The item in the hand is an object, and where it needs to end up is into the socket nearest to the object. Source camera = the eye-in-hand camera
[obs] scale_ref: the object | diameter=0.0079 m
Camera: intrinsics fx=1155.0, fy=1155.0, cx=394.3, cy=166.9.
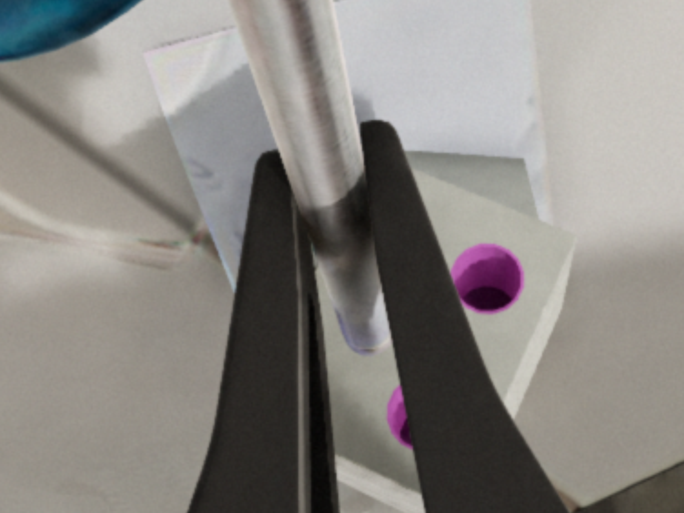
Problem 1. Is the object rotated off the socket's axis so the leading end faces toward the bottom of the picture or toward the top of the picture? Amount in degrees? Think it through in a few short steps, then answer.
Leading end at [369, 330]
50 mm back along its center line: [334, 203]
If it were straight, that would be at [326, 209]
The difference has a component of 6.6 px toward the top of the picture
At about 8.49 px/mm, that's 6.6 / 8.49 = 0.8 mm
Its back end leans asin(0.8 / 50) = 1° that way, so its leading end points toward the bottom of the picture
Answer: Down, 1°

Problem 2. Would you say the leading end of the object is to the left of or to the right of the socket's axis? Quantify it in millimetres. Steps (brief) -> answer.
Leading end at [369, 330], socket at [425, 412]
Gap along the axis ≈ 36.8 mm
Pushed straight in, it lands at [388, 385]
Its miss has a component of 36.9 px to the left
Scale that way ≈ 5.63 px/mm
Offset = 36.9 / 5.63 = 6.6 mm
Answer: Left, 6.6 mm

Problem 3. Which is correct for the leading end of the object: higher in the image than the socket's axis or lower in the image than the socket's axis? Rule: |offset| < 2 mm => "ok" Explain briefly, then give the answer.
Leading end at [369, 330], socket at [425, 412]
Gap along the axis ≈ 36.8 mm
Pushed straight in, it lands at [388, 385]
Its miss has a component of 28.1 px toward the top of the picture
Scale that way ≈ 5.62 px/mm
Offset = 28.1 / 5.62 = 5.0 mm
Answer: Higher

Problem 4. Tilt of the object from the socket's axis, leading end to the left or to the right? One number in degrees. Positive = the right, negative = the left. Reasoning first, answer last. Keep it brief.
Leading end at [369, 330]
50 mm back along its center line: [334, 203]
If it were straight, that would be at [326, 209]
The difference has a component of 7.7 px to the right
At about 9.05 px/mm, that's 7.7 / 9.05 = 0.9 mm
Its back end leans asin(0.9 / 50) = 1° that way, so its leading end points to the left
Answer: -1

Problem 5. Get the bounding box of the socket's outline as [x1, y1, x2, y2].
[390, 378, 460, 448]

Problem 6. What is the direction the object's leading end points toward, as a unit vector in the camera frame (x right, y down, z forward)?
[0.06, 0.41, 0.91]
